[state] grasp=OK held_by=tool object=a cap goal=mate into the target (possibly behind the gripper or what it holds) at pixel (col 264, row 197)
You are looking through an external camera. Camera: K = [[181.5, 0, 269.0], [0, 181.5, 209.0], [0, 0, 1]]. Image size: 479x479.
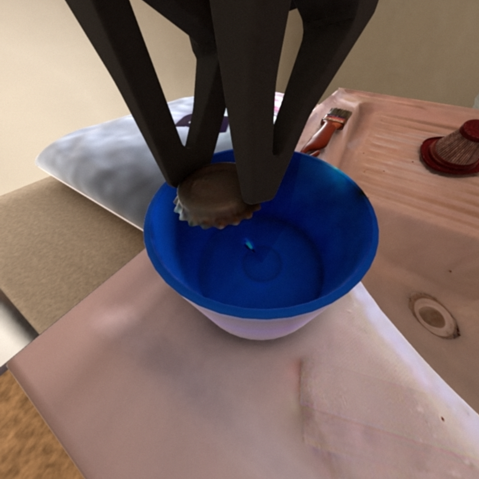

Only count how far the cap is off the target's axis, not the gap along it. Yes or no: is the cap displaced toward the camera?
Yes

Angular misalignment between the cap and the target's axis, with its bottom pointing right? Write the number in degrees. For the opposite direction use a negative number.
3

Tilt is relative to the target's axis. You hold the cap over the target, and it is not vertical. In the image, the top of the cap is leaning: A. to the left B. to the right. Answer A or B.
A

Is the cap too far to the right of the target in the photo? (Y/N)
N

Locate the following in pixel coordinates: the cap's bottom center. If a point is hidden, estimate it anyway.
[221, 194]

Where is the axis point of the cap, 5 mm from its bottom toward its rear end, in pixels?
[218, 183]

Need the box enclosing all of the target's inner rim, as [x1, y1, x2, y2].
[151, 148, 372, 308]

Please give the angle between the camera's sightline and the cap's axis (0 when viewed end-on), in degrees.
51

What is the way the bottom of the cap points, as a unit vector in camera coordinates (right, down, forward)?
[0.01, 0.70, 0.71]

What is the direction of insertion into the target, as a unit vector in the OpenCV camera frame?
[-0.04, 0.70, 0.71]

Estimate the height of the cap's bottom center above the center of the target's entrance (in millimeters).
8.6

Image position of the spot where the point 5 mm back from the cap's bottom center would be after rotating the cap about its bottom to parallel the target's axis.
[219, 183]

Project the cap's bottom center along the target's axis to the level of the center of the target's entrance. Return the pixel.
[224, 210]

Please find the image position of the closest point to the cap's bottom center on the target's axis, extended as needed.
[265, 181]
